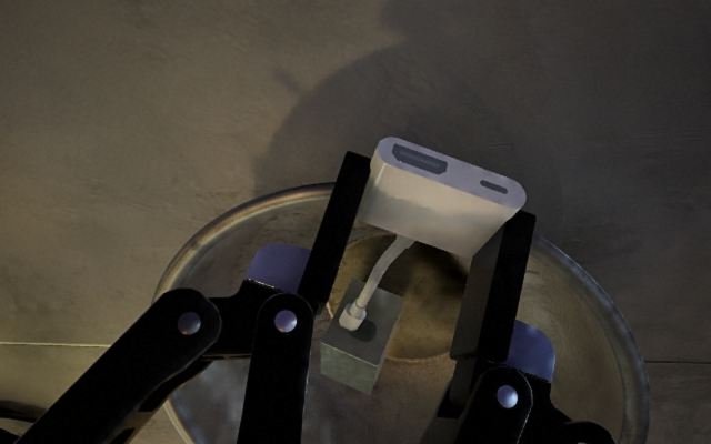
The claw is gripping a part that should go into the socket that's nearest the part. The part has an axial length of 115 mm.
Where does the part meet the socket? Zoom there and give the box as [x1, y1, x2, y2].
[260, 250, 380, 370]
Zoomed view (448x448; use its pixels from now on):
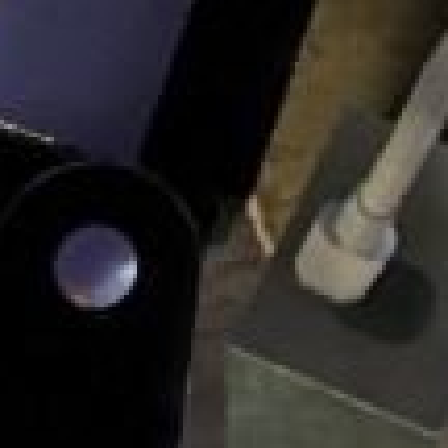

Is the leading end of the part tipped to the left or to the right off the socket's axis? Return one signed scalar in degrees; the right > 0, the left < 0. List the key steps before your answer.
Leading end at (319, 291)
50 mm back along its center line: (436, 119)
If it were straight, that would be at (338, 73)
The difference has a component of 102.7 px to the right
At about 11.01 px/mm, that's 102.7 / 11.01 = 9.3 mm
Its rear end leans asin(9.3 / 50) = 11° that way, so its leading end points to the left
Answer: -11

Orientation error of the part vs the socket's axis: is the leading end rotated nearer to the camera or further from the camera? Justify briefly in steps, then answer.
Leading end at (319, 291)
50 mm back along its center line: (436, 119)
If it were straight, that would be at (338, 73)
The difference has a component of 28.3 px nearer to the camera
At about 9.68 px/mm, that's 28.3 / 9.68 = 2.9 mm
Its rear end leans asin(2.9 / 50) = 3° that way, so its leading end points further from the camera
Answer: further

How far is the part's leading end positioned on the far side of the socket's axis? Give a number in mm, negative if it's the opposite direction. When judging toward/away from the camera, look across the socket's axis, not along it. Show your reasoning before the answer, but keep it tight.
Leading end at (319, 291), socket at (379, 296)
Gap along the axis ≈ 1.8 mm
Pushed straight in, it lands at (318, 297)
Its miss has a component of 9.3 px nearer to the camera
Scale that way ≈ 8.3 px/mm
Offset = 9.3 / 8.3 = 1.1 mm
Answer: -1.1
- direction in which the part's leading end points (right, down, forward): [-0.23, 0.49, 0.84]
